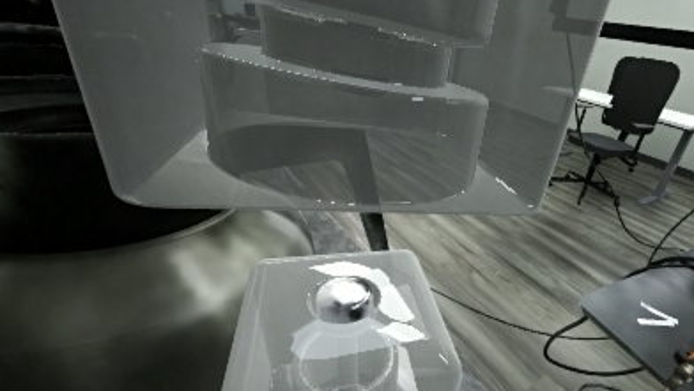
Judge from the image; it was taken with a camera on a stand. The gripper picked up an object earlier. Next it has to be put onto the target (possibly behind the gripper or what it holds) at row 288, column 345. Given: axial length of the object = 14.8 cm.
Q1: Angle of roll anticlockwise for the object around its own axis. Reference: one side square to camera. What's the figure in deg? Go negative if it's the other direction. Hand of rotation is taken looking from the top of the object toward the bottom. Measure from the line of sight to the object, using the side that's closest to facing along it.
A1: 6
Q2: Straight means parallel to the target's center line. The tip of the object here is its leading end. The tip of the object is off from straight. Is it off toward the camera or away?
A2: toward
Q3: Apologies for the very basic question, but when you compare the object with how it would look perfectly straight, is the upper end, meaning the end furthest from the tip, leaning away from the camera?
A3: Yes
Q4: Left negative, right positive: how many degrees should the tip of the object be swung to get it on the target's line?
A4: 3°
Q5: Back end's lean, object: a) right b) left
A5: a
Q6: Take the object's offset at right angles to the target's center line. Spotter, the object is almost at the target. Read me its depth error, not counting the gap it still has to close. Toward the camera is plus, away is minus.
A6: +4.8 mm
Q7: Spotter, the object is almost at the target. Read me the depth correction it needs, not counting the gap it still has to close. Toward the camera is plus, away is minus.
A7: -4.8 mm
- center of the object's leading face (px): (356, 153)
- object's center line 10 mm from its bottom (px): (359, 90)
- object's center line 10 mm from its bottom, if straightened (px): (356, 90)
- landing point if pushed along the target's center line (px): (357, 301)
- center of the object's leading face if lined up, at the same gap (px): (340, 143)
